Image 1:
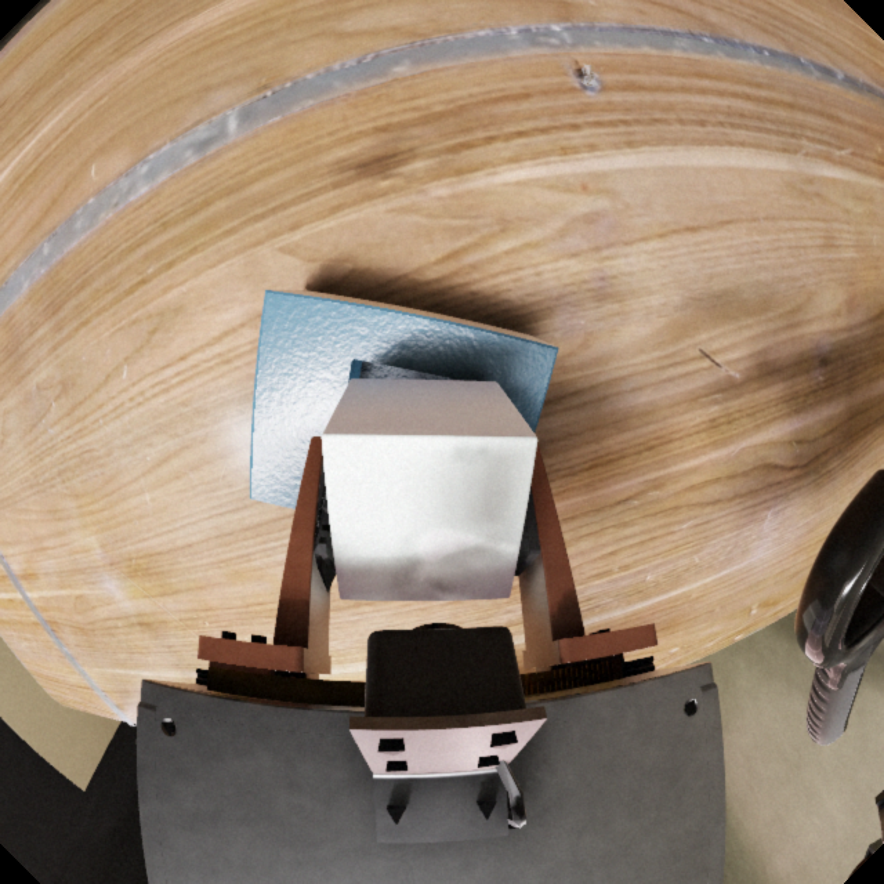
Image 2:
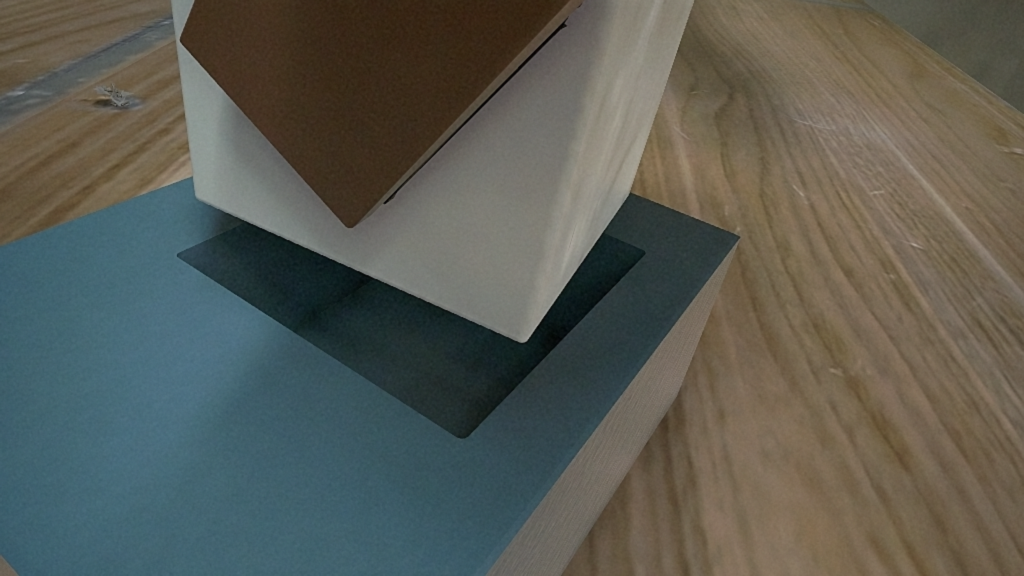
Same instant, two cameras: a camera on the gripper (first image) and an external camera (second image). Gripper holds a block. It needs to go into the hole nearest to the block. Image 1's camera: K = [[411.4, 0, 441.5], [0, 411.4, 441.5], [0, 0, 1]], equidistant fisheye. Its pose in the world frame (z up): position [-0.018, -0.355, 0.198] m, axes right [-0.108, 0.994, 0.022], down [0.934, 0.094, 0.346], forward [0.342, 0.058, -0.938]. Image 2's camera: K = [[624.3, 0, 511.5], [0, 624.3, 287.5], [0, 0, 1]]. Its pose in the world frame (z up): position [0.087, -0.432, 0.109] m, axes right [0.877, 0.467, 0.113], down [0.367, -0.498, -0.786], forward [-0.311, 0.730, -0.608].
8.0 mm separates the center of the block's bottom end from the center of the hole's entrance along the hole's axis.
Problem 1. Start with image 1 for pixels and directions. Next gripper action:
Swing the block's rear end 3° to the left and 3° toward the viewer, pivoting on its leading end. Turn it 10° clockwise, as seen from its rear end. Shift the block 4.8 mm to the left and 1.4 mm away from the viewer. Then slide it straight in.
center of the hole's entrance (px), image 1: [410, 444]
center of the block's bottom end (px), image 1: [422, 449]
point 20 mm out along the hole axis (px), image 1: [407, 464]
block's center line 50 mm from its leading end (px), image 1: [427, 528]
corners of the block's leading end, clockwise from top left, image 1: [350, 378], [497, 381], [484, 510], [356, 509]
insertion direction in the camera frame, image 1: [-0.02, -0.35, 0.94]
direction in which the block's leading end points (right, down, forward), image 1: [-0.07, -0.40, 0.91]
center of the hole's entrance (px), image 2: [428, 253]
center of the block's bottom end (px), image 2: [439, 198]
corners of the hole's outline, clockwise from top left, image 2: [173, 254], [409, 148], [647, 251], [463, 441]
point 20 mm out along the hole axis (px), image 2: [433, 144]
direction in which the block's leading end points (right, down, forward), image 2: [-0.19, 0.79, 0.58]
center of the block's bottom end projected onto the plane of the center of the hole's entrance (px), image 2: [437, 238]
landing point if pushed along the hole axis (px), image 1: [422, 442]
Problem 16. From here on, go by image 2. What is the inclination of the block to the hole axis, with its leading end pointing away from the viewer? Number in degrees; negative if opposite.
-1
